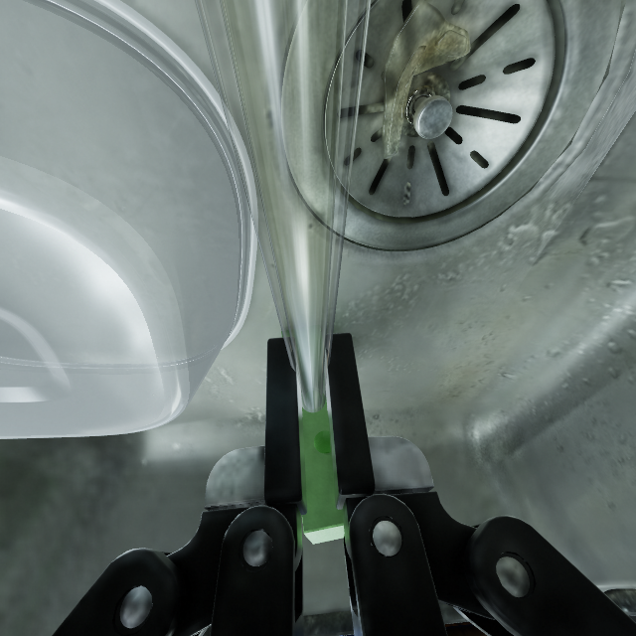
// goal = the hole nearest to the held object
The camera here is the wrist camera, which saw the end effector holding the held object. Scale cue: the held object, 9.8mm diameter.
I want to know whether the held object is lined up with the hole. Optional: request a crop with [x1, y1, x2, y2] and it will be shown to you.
[230, 330, 400, 500]
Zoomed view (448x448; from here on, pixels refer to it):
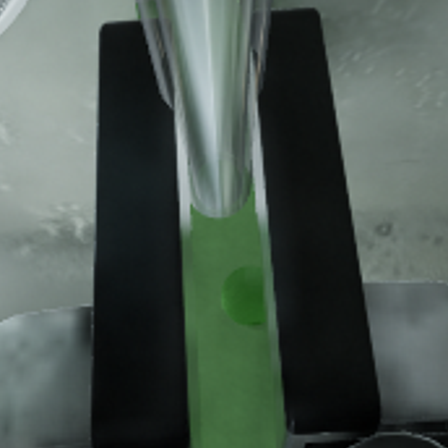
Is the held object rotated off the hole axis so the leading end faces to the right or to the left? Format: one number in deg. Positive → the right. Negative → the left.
-2
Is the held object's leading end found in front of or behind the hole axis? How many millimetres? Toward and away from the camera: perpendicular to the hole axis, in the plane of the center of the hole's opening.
5.1 mm behind
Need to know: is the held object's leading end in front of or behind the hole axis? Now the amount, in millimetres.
5.1 mm behind
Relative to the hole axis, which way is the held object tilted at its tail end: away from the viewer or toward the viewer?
Toward
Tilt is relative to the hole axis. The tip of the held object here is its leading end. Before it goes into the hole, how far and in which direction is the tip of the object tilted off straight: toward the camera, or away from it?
15° away from the camera
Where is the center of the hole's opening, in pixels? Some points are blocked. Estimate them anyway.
(250, 295)
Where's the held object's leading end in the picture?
(218, 184)
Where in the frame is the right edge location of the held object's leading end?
(250, 178)
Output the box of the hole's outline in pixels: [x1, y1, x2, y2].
[221, 265, 280, 326]
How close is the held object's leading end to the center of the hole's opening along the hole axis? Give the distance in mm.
34.0 mm
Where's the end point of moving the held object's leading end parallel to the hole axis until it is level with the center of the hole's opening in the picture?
(234, 268)
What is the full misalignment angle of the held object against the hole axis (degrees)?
15
